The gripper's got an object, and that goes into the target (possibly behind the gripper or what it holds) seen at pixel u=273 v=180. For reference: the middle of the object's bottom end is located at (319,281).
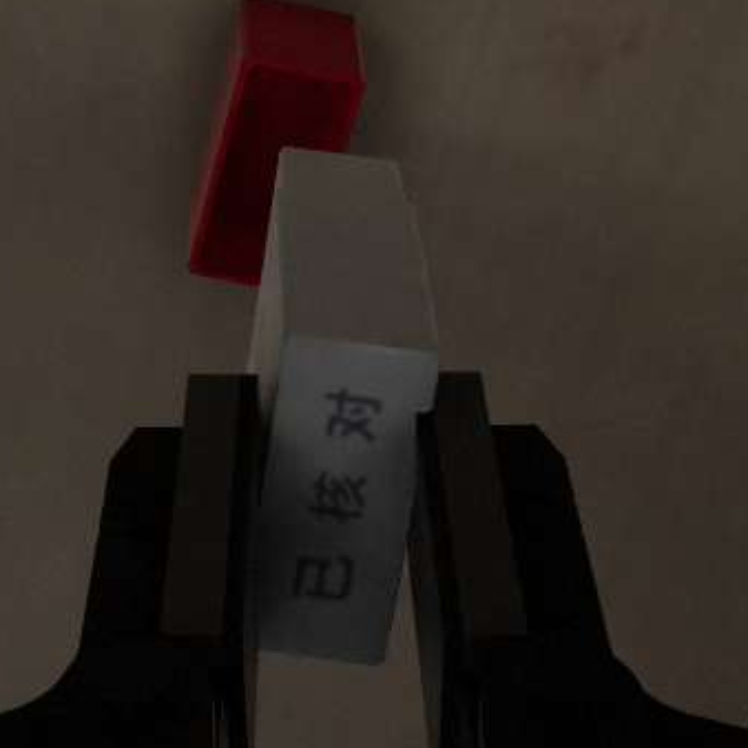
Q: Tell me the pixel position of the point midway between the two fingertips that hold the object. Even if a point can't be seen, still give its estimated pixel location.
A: (336,491)
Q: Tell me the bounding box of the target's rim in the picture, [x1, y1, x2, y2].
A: [193, 61, 359, 290]
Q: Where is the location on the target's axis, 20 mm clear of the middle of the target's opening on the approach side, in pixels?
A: (275,255)
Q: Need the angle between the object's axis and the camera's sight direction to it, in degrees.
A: 20
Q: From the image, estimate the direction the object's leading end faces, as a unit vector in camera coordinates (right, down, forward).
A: [0.05, -0.31, 0.95]
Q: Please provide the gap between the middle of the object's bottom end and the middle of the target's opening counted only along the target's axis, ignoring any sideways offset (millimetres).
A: 28
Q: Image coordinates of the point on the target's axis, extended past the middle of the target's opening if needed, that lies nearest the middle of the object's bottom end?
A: (276,287)
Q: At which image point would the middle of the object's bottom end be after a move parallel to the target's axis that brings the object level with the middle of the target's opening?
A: (311,174)
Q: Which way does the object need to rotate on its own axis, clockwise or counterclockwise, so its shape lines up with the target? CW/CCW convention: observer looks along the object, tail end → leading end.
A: Clockwise
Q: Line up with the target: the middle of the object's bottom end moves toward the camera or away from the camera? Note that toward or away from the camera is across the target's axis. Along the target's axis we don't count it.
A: Away
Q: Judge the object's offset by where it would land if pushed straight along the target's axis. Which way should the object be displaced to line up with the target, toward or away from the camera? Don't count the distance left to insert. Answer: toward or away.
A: away
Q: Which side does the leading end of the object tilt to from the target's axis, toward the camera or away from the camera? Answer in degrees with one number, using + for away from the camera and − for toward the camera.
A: 13
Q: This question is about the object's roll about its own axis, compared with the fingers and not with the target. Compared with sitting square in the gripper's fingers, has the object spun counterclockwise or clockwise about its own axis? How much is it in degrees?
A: 9 degrees clockwise
